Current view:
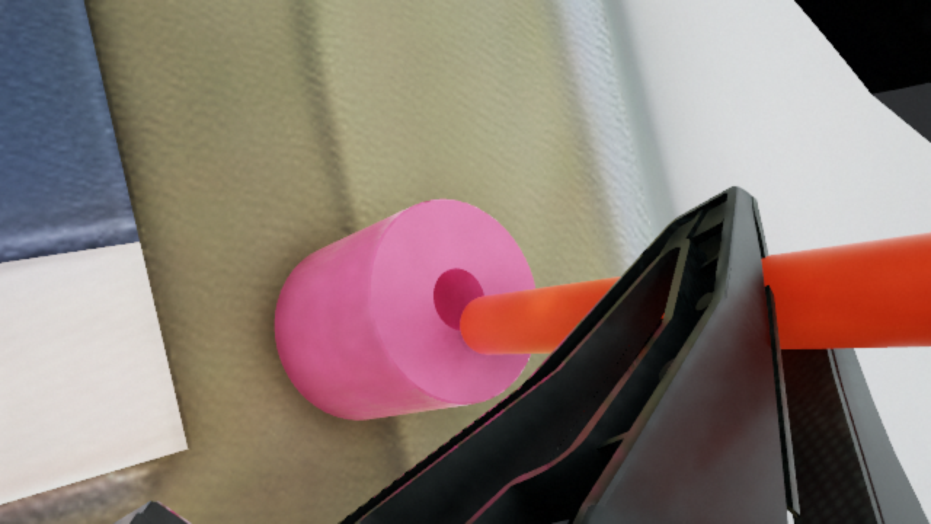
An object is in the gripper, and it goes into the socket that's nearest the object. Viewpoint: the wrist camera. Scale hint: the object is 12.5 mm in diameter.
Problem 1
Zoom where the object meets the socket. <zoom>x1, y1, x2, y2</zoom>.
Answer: <zoom>410, 160, 710, 460</zoom>
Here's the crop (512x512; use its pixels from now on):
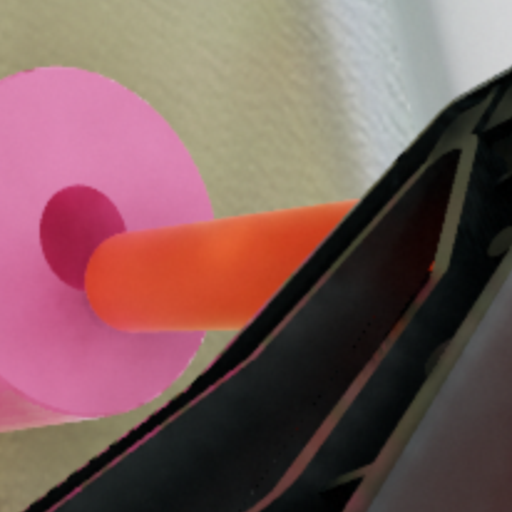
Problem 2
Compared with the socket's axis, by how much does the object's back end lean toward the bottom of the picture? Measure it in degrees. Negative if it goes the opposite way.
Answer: 3
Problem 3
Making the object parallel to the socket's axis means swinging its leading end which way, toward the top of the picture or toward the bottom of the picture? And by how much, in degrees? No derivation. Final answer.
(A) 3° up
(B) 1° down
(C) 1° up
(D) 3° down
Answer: D
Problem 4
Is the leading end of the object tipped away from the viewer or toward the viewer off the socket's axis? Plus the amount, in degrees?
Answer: away, 15°
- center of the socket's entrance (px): (84, 237)
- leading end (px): (128, 282)
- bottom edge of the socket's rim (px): (99, 290)
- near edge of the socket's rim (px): (41, 249)
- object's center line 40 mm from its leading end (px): (281, 269)
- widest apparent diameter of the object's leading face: 100 px
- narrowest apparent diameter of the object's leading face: 90 px
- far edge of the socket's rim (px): (125, 226)
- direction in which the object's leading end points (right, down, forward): [-0.38, 0.09, 0.92]
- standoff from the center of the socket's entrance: 6.9 mm
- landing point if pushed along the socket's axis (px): (96, 290)
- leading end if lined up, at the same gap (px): (116, 228)
